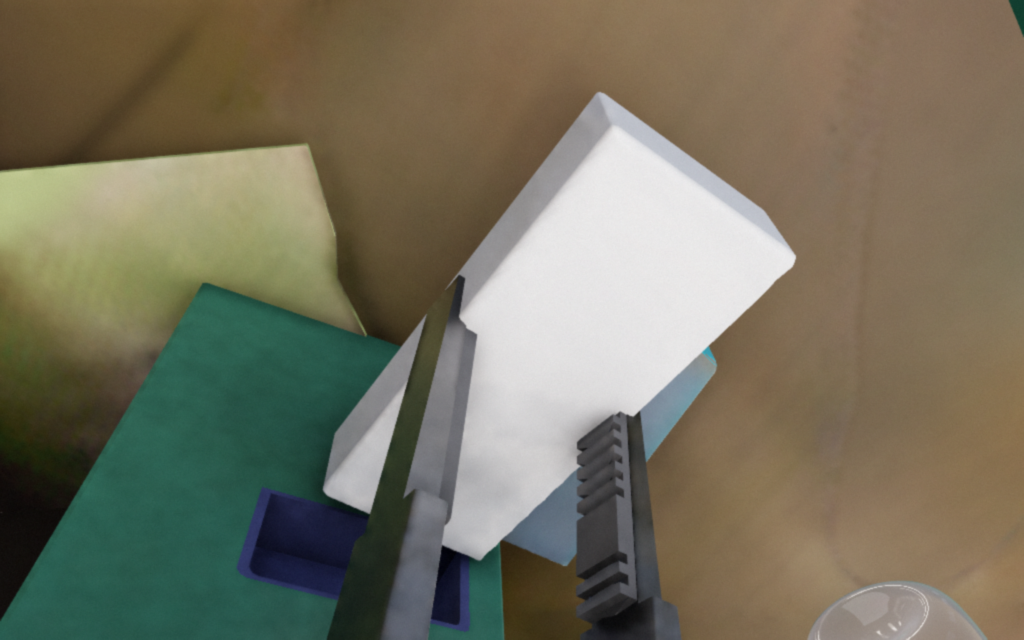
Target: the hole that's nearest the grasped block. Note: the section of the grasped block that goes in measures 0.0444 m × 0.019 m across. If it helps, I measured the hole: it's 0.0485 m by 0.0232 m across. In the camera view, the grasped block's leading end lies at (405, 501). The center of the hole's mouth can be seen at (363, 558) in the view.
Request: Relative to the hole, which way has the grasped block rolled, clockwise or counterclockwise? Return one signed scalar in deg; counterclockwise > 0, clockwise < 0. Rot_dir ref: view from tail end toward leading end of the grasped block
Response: +1
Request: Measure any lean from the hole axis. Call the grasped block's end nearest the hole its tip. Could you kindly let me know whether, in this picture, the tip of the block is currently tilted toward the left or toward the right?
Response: The tip is tilted toward the left.
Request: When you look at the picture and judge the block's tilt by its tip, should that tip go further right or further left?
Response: The tip should go further right.
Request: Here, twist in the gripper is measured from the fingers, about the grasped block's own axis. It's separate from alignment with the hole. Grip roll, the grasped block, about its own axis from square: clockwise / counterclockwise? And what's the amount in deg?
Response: 1° counterclockwise
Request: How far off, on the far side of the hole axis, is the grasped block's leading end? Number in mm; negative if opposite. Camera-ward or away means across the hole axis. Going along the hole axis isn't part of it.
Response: +16.8
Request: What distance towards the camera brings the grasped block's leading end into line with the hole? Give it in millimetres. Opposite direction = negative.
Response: +16.8
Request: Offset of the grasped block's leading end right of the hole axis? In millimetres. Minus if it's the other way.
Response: +2.4
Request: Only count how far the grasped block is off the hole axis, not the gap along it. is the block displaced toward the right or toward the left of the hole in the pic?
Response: toward the right
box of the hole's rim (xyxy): [246, 493, 460, 626]
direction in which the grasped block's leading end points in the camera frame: [-0.58, 0.68, 0.44]
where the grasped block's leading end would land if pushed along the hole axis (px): (397, 516)
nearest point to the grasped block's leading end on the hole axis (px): (372, 542)
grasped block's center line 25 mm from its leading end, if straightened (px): (444, 429)
